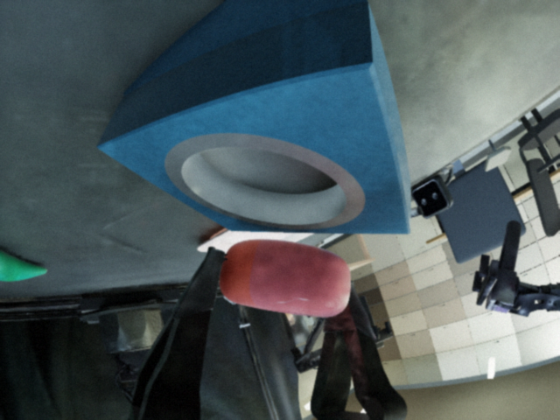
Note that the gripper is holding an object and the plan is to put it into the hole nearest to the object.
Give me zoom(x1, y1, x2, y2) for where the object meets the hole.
zoom(150, 70, 460, 380)
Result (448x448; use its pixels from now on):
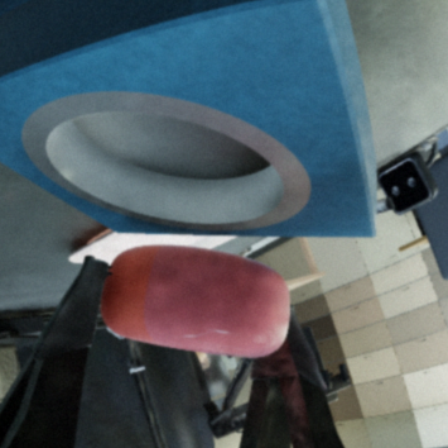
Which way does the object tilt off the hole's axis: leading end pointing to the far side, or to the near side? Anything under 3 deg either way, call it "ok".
ok
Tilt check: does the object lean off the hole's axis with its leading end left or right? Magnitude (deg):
Left, 1.0 deg
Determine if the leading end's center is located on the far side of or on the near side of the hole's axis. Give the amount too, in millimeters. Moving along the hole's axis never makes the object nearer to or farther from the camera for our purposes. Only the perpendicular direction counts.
Far side, 29.1 mm
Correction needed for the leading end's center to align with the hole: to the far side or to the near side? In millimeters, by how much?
Near side, 29.1 mm
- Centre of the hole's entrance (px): [162, 180]
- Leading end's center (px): [201, 266]
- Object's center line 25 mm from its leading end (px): [189, 343]
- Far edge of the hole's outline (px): [161, 218]
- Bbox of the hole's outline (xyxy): [46, 111, 283, 223]
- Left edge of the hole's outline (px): [49, 159]
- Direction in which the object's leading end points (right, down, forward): [0.16, -0.92, 0.37]
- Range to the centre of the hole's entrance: 10.9 cm
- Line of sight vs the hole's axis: 67.1 deg
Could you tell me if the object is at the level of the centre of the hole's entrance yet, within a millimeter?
No
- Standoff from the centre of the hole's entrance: 14.2 mm
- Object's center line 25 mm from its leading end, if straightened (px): [188, 343]
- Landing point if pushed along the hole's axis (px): [209, 225]
